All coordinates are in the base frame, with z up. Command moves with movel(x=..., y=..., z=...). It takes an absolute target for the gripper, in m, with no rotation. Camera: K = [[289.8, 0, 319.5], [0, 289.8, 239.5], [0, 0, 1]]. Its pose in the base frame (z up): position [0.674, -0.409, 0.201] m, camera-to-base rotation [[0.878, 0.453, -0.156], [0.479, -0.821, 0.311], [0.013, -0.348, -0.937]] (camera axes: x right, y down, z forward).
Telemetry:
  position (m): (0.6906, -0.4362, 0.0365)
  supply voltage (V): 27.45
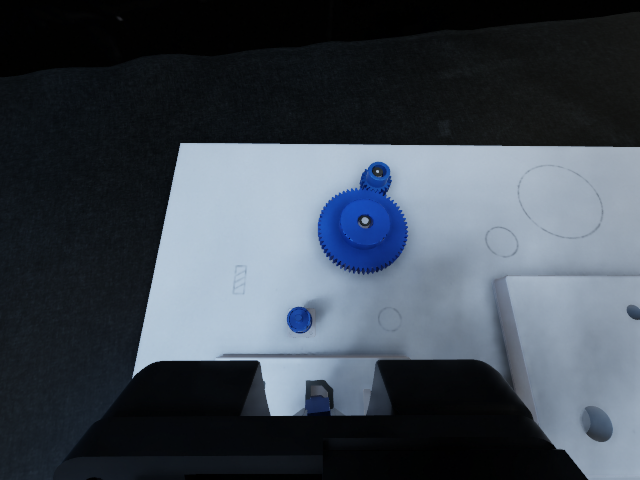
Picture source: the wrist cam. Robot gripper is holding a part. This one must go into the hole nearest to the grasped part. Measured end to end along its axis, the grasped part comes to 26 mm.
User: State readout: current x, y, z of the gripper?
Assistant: (0.6906, -0.4362, 0.0365)
